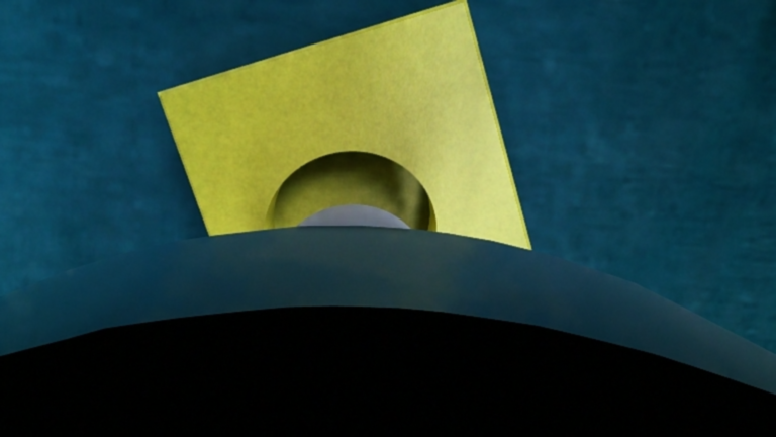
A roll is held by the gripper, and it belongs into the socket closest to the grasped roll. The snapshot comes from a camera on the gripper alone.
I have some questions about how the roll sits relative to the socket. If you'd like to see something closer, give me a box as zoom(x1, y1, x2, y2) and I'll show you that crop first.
zoom(160, 60, 520, 420)
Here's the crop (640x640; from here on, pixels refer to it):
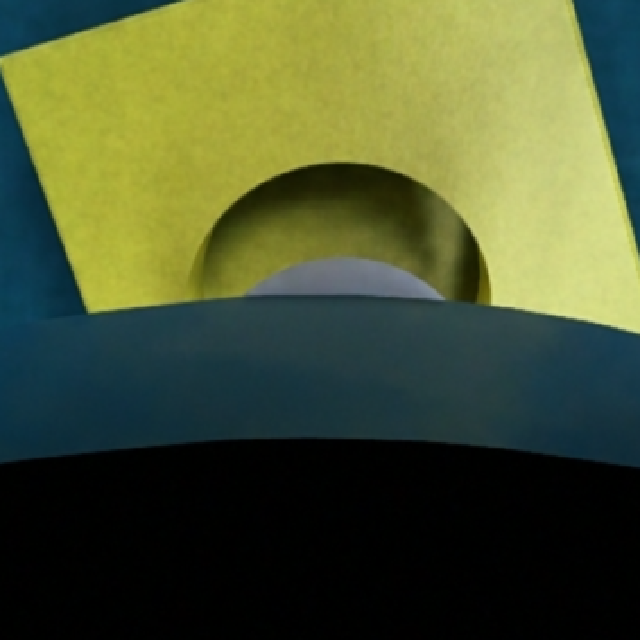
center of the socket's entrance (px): (338, 308)
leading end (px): (339, 392)
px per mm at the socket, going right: 5.9
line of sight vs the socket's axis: 14°
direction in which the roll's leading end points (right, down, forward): [-0.05, -0.10, 0.99]
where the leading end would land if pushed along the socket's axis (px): (339, 381)
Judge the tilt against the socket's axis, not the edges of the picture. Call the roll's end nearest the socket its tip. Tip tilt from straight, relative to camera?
7° away from the camera.
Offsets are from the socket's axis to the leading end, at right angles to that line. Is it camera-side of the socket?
No.
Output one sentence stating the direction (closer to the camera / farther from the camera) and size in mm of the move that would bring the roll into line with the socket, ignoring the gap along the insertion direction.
Move it 12.8 mm closer to the camera.
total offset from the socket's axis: 12.8 mm
